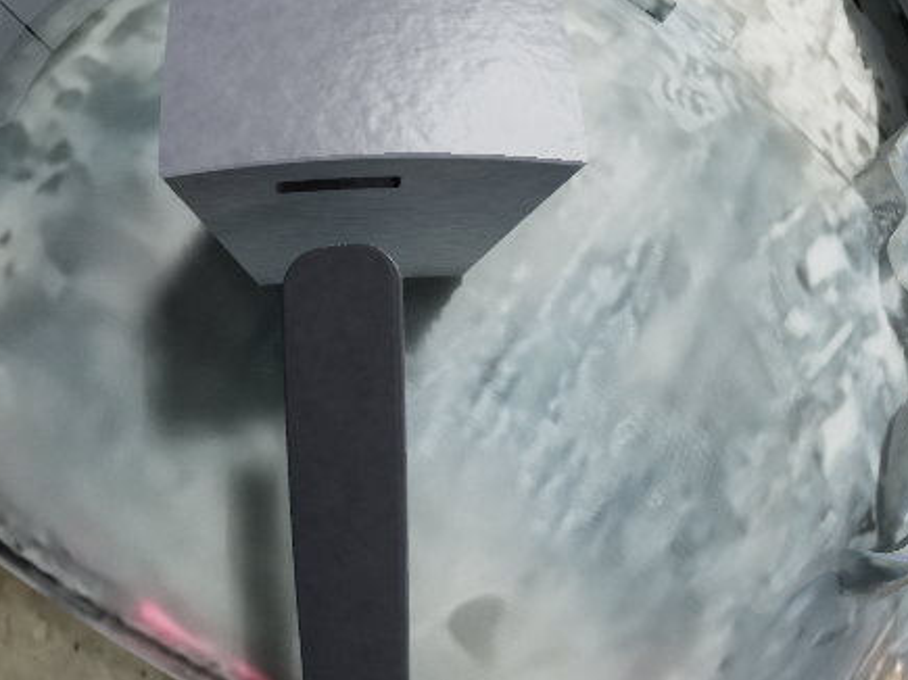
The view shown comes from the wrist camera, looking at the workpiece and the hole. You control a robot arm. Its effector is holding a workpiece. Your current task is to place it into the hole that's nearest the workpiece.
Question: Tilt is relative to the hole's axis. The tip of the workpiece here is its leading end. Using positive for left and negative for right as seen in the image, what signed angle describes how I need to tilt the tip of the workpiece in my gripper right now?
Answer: 1.6°
